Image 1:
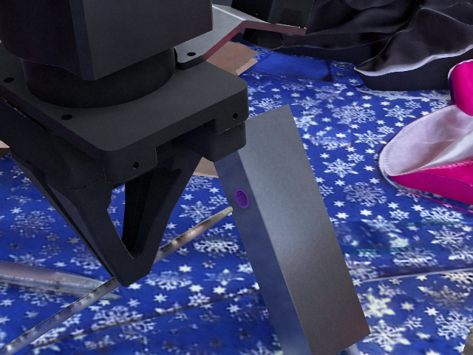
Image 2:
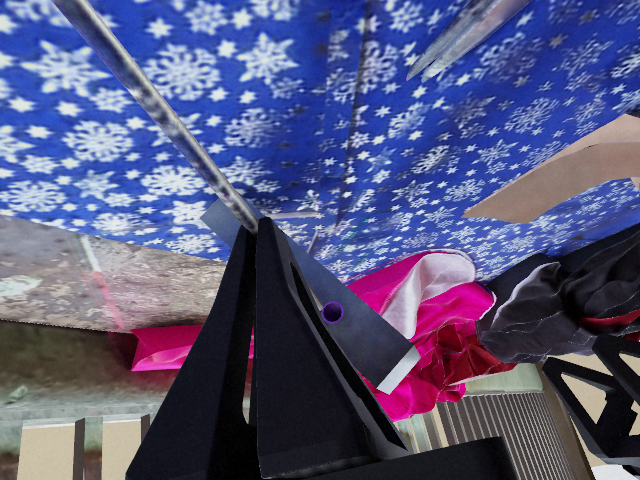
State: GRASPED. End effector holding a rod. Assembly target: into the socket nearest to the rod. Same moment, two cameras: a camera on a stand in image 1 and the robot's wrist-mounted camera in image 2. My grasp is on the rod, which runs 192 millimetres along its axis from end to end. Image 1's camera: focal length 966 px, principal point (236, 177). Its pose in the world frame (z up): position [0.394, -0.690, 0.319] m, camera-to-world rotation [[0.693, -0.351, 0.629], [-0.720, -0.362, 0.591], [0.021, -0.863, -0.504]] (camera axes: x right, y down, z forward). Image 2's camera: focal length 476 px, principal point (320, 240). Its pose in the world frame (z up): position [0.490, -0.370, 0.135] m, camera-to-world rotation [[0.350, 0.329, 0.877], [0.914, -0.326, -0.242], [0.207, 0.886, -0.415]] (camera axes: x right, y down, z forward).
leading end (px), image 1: (232, 208)
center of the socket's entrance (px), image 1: (241, 198)
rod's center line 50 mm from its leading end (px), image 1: (148, 261)
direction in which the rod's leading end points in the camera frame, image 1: [0.74, -0.46, 0.49]
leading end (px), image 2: (320, 308)
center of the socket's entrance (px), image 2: (332, 312)
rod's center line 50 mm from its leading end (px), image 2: (273, 250)
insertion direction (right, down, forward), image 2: [0.27, 0.36, 0.90]
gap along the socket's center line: 8.3 mm
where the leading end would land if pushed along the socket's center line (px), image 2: (326, 312)
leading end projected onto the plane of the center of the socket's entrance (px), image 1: (245, 202)

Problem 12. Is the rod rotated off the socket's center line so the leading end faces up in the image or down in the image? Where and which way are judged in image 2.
down

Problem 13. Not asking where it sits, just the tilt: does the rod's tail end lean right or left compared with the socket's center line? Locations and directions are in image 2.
left

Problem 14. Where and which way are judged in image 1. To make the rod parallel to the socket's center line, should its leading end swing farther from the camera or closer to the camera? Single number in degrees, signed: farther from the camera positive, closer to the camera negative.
5

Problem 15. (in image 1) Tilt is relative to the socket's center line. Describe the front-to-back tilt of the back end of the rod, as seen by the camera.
Leaning away from the camera
